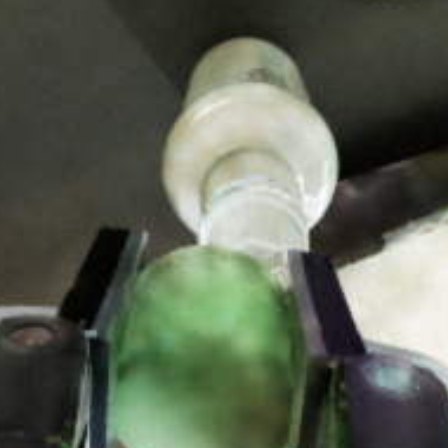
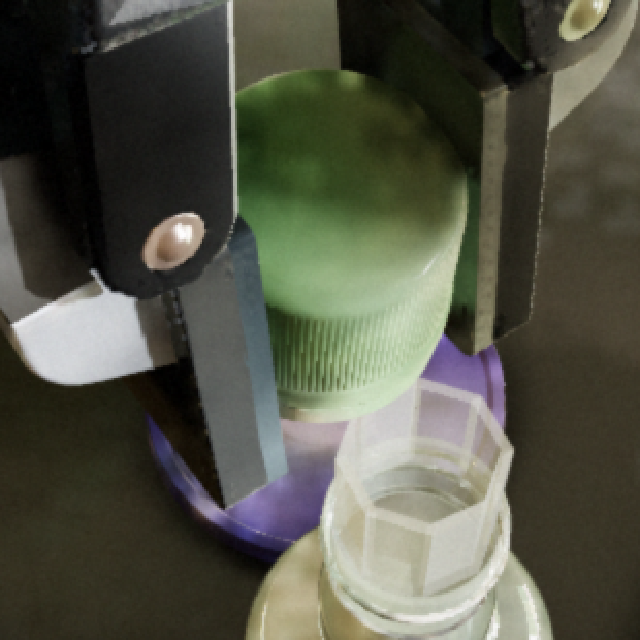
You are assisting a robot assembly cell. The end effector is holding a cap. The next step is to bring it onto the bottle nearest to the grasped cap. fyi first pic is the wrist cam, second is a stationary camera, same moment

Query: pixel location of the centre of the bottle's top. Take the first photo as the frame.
[255, 285]

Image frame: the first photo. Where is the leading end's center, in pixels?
[208, 313]

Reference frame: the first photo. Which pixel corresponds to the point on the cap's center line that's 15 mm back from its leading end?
[203, 376]

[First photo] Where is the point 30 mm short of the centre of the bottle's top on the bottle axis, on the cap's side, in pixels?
[260, 376]

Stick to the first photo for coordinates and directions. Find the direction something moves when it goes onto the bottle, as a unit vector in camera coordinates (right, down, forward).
[0.08, -0.37, 0.93]

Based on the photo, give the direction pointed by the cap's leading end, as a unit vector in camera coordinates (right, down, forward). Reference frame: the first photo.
[0.09, -0.44, 0.89]

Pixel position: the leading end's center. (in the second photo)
[315, 311]

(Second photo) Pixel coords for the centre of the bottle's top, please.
[424, 454]

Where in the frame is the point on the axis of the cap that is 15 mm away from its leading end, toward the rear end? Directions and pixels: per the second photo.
[320, 230]

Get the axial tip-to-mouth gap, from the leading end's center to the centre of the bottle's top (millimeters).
27.3

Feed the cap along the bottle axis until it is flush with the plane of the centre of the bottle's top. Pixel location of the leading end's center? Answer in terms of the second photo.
[317, 438]

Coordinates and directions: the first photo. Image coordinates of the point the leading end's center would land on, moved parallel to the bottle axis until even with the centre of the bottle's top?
[213, 240]

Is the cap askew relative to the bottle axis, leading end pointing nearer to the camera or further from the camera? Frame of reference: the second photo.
further

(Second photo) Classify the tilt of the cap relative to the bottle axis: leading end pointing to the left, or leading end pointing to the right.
left

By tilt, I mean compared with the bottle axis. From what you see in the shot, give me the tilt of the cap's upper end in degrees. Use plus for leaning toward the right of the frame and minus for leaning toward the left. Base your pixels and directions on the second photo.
2.3°

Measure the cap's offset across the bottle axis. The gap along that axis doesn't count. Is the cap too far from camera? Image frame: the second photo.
Yes

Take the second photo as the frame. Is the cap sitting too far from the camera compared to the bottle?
Yes

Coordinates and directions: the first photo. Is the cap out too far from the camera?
No

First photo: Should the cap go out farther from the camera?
Yes
